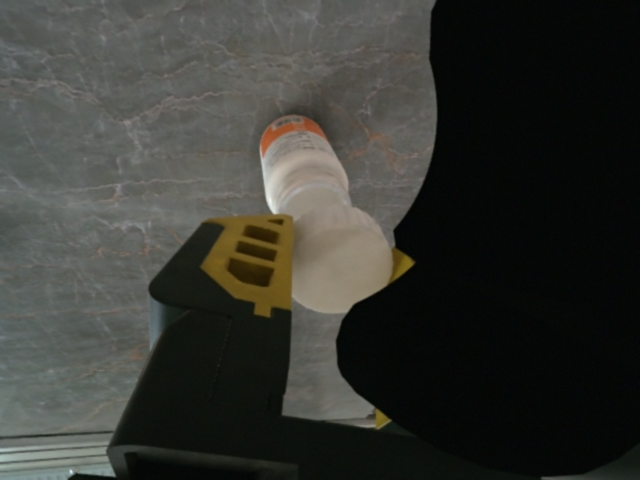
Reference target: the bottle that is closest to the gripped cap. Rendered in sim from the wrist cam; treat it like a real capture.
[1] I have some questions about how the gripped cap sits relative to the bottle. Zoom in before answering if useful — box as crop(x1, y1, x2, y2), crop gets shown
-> crop(250, 160, 450, 360)
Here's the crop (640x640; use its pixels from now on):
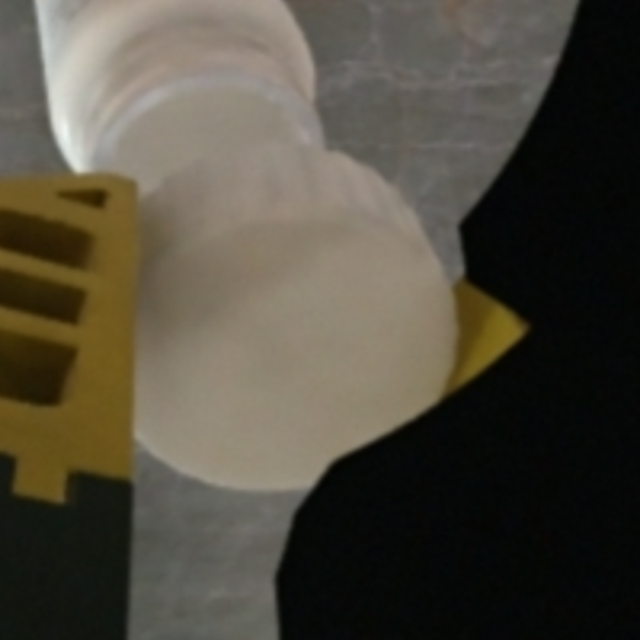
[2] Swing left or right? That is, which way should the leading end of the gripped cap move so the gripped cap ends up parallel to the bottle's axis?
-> Left
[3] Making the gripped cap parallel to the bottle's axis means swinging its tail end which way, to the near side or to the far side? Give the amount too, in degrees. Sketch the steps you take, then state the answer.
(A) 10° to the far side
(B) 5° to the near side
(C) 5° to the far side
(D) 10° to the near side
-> Leading end at (267, 292)
10 mm back along its center line: (278, 336)
If it were straight, that would be at (286, 346)
The difference has a component of 10.5 px to the near side
At about 5.82 px/mm, that's 10.5 / 5.82 = 1.8 mm
Its tail end leans asin(1.8 / 10) = 10° that way, so its leading end points to the far side
=> A
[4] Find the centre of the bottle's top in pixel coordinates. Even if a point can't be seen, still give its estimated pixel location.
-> (210, 179)
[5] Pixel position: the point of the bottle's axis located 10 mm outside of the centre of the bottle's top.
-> (223, 220)
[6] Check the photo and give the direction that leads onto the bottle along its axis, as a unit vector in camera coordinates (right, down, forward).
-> [-0.19, -0.62, 0.76]
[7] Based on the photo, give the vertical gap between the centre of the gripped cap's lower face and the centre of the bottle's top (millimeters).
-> 27.1 mm
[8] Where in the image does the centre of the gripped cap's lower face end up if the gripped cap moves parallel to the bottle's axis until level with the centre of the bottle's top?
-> (227, 172)
